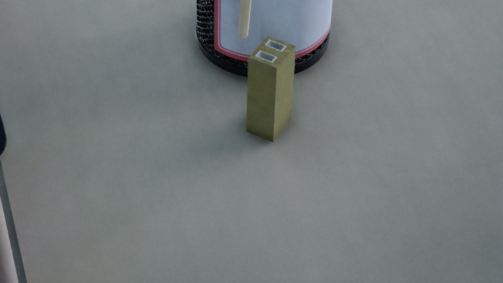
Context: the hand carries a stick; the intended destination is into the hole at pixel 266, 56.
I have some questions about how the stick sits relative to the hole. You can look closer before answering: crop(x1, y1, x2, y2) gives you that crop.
crop(190, 0, 320, 130)
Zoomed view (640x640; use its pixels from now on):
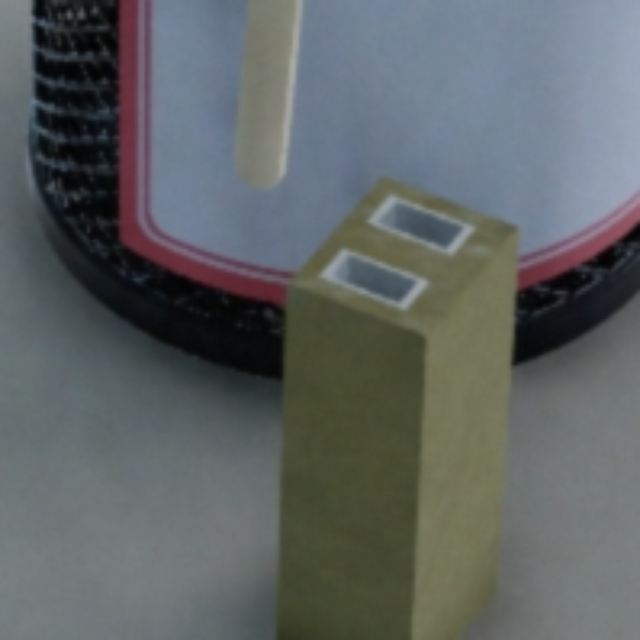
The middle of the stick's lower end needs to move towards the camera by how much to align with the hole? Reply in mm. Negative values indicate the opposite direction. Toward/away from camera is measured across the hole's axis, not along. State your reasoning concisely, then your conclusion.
Bottom at (257, 185), hole at (374, 278)
Gap along the axis ≈ 8.6 mm
Pushed straight in, it lands at (255, 247)
Its miss has a component of 27.8 px away from the camera
Scale that way ≈ 5.91 px/mm
Offset = 27.8 / 5.91 = 4.7 mm
Answer: 4.7
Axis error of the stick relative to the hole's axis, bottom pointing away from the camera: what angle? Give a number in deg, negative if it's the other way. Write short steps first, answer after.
Bottom at (257, 185)
10 mm back along its center line: (265, 107)
If it were straight, that would be at (259, 113)
The difference has a component of 6.7 px away from the camera
At about 5.85 px/mm, that's 6.7 / 5.85 = 1.1 mm
Its tail end leans asin(1.1 / 10) = 6° that way, so its bottom points towards the camera
Answer: -6
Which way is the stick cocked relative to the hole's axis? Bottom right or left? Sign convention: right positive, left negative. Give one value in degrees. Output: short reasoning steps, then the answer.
Bottom at (257, 185)
10 mm back along its center line: (265, 107)
If it were straight, that would be at (259, 113)
The difference has a component of 5.8 px right
At about 9.29 px/mm, that's 5.8 / 9.29 = 0.6 mm
Its tail end leans asin(0.6 / 10) = 3° that way, so its bottom points left
Answer: -3
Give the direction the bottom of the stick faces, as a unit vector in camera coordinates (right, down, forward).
[-0.09, 0.79, 0.61]
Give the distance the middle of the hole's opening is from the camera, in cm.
63.9 cm
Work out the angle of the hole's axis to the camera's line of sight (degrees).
50°
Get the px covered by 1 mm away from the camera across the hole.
5.9
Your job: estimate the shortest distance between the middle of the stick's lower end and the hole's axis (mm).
13.9 mm
